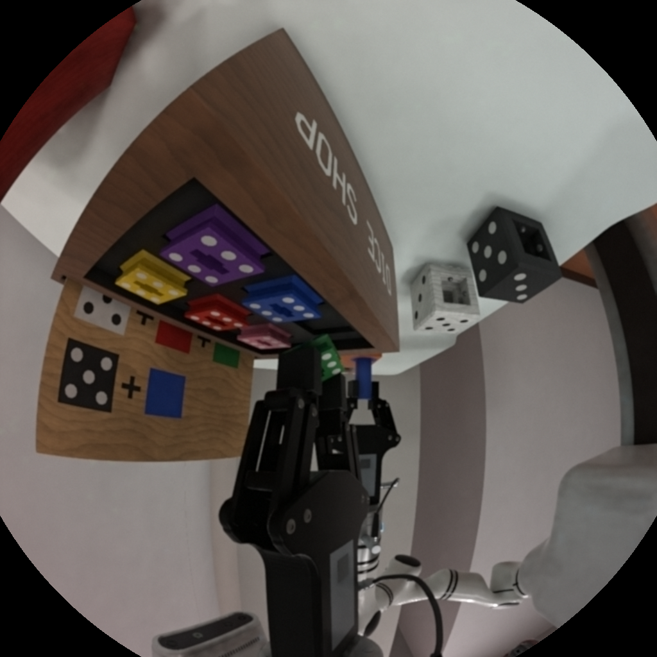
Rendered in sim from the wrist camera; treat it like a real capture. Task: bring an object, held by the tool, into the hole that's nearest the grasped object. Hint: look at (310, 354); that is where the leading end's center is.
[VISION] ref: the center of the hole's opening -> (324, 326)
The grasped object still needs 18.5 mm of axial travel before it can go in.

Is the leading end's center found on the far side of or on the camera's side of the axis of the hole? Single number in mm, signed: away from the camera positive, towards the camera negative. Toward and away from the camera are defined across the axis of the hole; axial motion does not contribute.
-8.3

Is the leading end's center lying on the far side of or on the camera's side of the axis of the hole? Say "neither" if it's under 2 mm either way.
Camera's side

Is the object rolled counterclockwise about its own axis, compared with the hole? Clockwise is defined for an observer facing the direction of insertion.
No

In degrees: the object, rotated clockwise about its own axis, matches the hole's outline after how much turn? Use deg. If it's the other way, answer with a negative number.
-9.1

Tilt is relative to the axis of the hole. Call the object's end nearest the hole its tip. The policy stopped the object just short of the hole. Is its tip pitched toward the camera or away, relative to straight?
Its tip is pitched away from the camera.

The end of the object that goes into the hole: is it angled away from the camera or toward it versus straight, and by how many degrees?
Away from the camera, 23.3°

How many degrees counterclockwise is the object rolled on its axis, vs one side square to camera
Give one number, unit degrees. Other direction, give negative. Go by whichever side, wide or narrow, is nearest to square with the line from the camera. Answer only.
10.1

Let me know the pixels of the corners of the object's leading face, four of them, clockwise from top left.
(279, 352), (324, 331), (338, 355), (298, 373)

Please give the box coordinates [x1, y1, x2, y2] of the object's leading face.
[279, 331, 338, 373]

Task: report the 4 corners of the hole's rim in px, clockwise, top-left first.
(290, 320), (338, 314), (355, 331), (313, 335)

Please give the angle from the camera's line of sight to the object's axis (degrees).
55.7°

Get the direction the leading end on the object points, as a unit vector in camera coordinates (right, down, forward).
[-0.31, -0.72, 0.62]

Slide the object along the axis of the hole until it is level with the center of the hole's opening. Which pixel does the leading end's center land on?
(312, 320)
